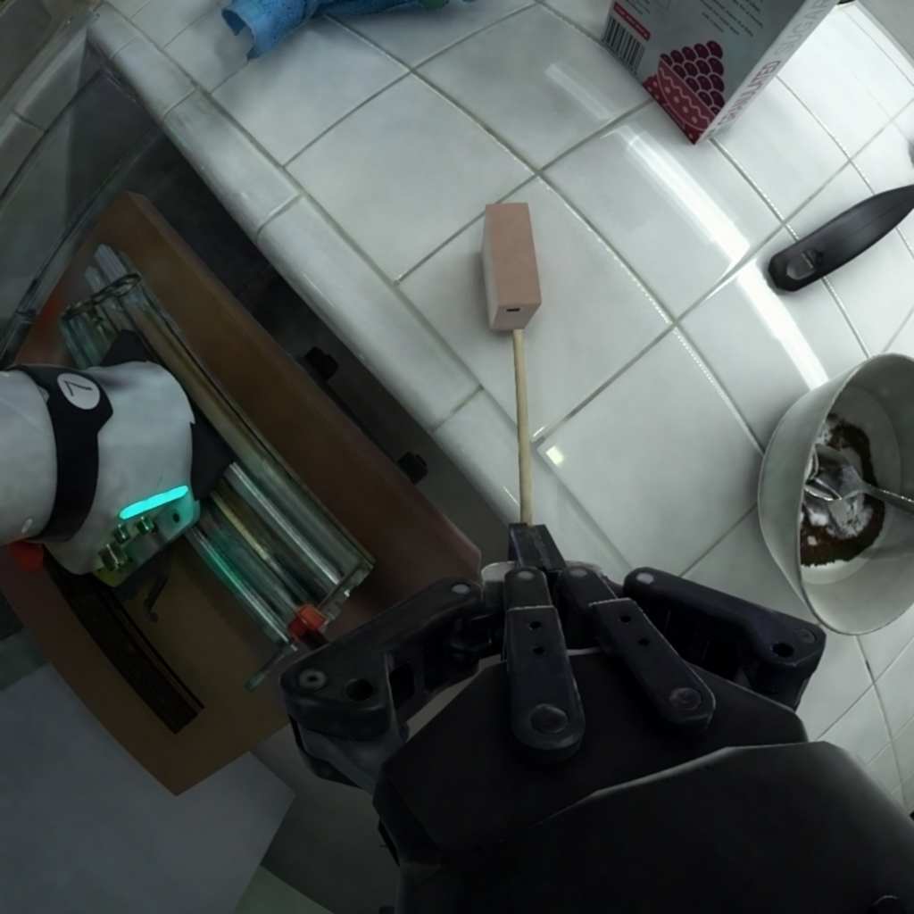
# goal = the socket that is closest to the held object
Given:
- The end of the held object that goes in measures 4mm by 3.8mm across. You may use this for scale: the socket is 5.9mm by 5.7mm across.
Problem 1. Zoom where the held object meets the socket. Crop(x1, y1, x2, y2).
crop(450, 280, 570, 400)
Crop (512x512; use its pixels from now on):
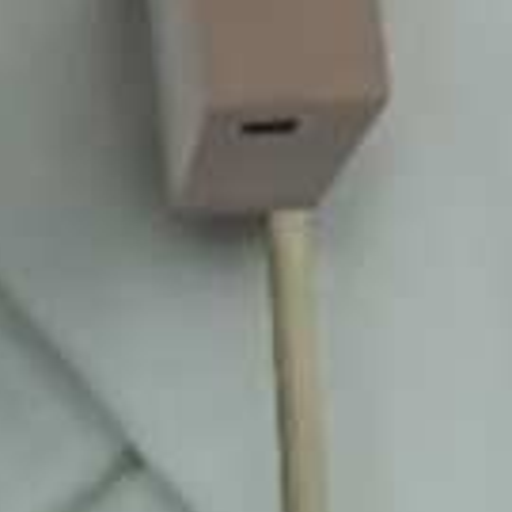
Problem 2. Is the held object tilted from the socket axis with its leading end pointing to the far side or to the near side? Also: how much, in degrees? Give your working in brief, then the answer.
If it were straight, the held object would be seen about 80° from end-on
It's seen about 65° from end-on
Its tail end leans 80 - 65 = 15° to the near side, so its leading end points to the far side
Answer: 15° to the far side
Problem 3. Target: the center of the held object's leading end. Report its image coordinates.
[287, 219]
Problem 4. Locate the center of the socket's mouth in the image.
[270, 127]
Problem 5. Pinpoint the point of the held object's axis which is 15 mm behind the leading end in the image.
[296, 364]
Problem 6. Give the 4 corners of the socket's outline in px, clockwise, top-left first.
[242, 122], [304, 118], [297, 131], [237, 136]
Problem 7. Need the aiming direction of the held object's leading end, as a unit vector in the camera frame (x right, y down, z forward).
[-0.02, -0.98, 0.17]
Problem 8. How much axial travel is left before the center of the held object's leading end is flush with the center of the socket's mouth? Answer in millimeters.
9.2 mm
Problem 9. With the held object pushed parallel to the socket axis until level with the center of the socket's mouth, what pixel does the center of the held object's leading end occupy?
[276, 127]
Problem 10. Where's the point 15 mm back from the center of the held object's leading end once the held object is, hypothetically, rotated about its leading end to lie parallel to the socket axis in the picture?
[303, 374]
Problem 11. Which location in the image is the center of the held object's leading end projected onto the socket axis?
[280, 219]
